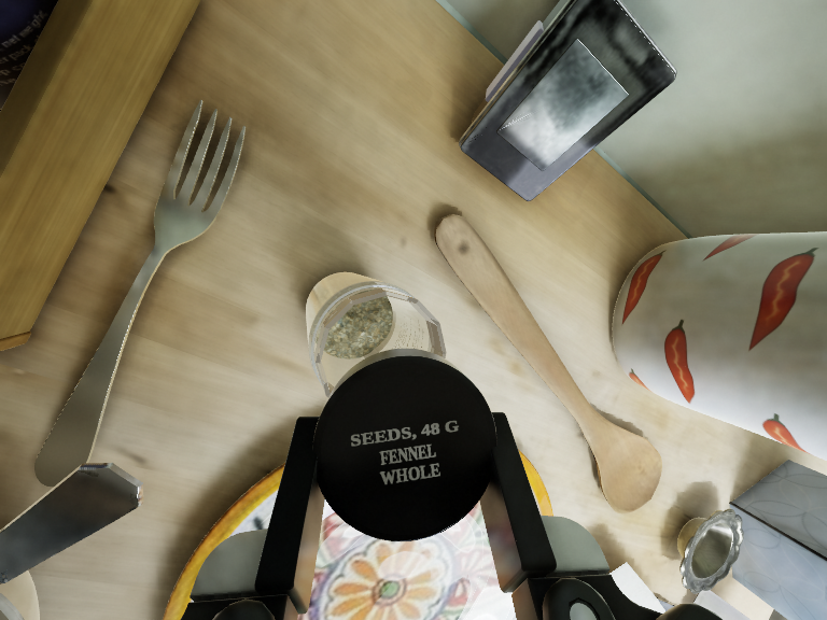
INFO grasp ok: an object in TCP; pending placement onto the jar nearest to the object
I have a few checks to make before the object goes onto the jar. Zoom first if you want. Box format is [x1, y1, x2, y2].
[270, 280, 610, 620]
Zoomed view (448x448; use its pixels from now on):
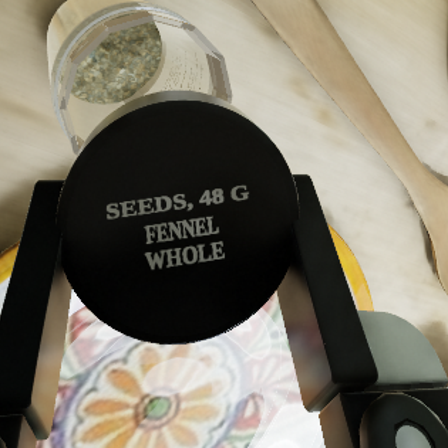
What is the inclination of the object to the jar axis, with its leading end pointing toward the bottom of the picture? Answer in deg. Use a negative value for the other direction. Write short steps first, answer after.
Leading end at [176, 197]
10 mm back along its center line: [179, 216]
If it were straight, that would be at [191, 221]
The difference has a component of 6.8 px toward the top of the picture
At about 4.67 px/mm, that's 6.8 / 4.67 = 1.5 mm
Its rear end leans asin(1.5 / 10) = 9° that way, so its leading end points toward the bottom of the picture
=> 9
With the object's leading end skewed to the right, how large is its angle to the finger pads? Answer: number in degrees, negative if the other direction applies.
0
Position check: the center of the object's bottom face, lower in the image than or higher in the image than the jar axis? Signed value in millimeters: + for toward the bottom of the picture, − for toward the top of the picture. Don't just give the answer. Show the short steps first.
Leading end at [176, 197], jar at [151, 102]
Gap along the axis ≈ 11.2 mm
Pushed straight on, it lands at [163, 174]
Its miss has a component of 73.3 px toward the bottom of the picture
Scale that way ≈ 3.96 px/mm
Offset = 73.3 / 3.96 = 18.5 mm
=> 18.5
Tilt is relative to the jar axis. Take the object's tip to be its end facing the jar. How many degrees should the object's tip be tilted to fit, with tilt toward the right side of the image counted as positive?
-13°
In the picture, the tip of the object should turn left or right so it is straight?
left
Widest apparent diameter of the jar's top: 176 px
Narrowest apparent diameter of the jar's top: 160 px
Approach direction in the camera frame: [-0.32, -0.15, 0.94]
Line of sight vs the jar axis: 22°
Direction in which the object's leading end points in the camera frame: [-0.09, -0.01, 1.00]
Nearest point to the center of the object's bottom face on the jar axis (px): [164, 117]
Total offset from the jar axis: 18.7 mm
